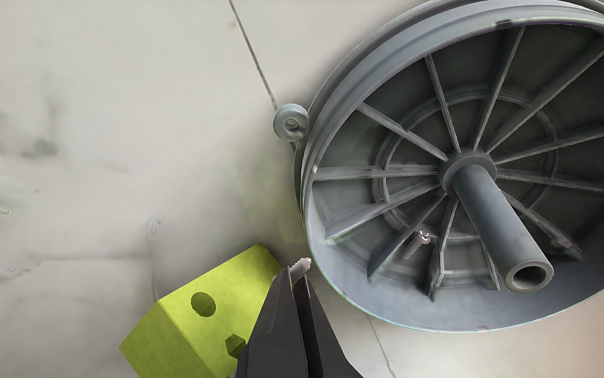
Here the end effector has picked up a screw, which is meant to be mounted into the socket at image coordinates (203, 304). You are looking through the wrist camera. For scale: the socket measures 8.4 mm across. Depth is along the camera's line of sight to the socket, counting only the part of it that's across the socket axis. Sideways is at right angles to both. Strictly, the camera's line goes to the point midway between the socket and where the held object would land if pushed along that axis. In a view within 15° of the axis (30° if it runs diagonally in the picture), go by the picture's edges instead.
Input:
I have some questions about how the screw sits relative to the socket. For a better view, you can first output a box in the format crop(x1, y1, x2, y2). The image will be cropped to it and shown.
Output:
crop(140, 198, 320, 378)
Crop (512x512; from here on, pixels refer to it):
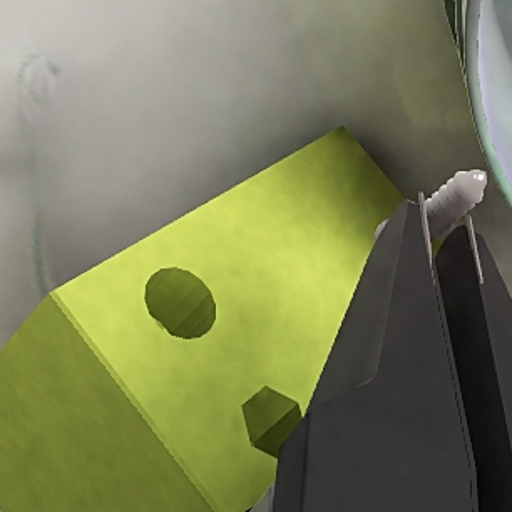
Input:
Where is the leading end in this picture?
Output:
(393, 252)
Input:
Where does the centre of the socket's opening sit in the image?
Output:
(180, 302)
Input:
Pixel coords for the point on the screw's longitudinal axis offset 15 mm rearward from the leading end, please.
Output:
(484, 173)
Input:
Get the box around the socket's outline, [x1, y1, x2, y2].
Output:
[144, 267, 215, 339]
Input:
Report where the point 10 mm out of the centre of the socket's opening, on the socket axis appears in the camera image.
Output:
(229, 251)
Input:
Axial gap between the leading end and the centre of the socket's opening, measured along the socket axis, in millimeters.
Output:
22.4 mm
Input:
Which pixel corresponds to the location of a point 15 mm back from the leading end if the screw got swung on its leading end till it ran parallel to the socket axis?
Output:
(486, 165)
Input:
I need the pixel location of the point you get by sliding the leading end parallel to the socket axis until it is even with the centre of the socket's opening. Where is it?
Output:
(274, 364)
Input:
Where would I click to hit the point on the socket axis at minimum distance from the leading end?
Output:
(294, 182)
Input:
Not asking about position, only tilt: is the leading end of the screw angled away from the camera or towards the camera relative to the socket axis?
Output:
Away
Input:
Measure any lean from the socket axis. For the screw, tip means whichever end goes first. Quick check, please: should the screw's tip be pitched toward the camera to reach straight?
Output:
Yes
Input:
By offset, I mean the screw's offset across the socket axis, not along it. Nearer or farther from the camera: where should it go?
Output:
nearer
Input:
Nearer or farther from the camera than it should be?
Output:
farther
